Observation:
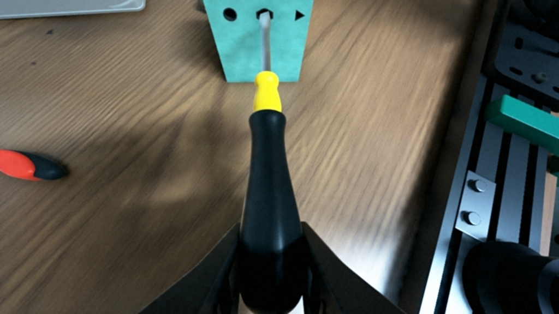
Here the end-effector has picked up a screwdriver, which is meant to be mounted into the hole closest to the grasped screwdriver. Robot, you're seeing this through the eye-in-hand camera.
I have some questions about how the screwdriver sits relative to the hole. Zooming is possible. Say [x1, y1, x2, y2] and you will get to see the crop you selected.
[220, 0, 320, 100]
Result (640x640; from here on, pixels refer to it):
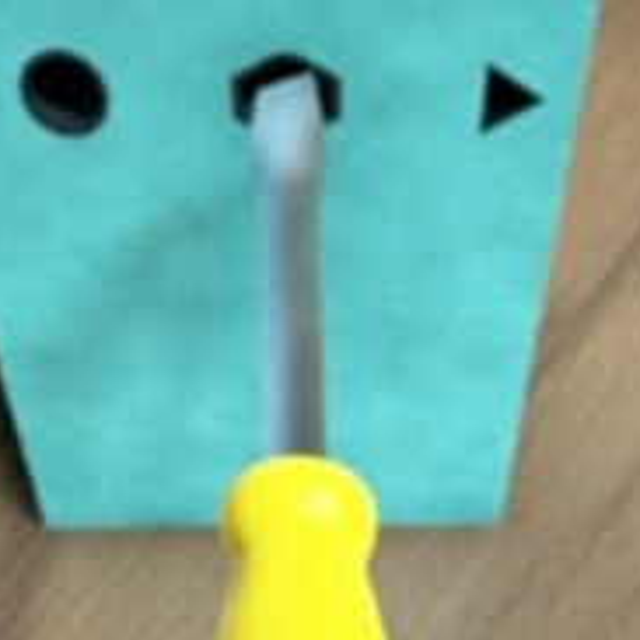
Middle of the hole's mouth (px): [286, 97]
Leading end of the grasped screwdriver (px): [286, 84]
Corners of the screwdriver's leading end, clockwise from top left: [256, 88], [313, 69], [317, 81], [261, 100]
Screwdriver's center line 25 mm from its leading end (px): [292, 301]
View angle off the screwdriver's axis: 36.8°
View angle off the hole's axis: 35.3°
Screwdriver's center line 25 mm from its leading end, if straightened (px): [292, 293]
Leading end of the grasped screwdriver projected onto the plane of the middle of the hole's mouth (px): [285, 21]
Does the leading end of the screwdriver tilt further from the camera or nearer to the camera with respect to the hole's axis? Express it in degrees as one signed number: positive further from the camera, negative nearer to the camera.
-1.9
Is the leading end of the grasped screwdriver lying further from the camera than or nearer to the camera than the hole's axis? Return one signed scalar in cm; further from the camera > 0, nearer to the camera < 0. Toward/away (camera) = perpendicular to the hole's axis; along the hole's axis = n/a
-0.71
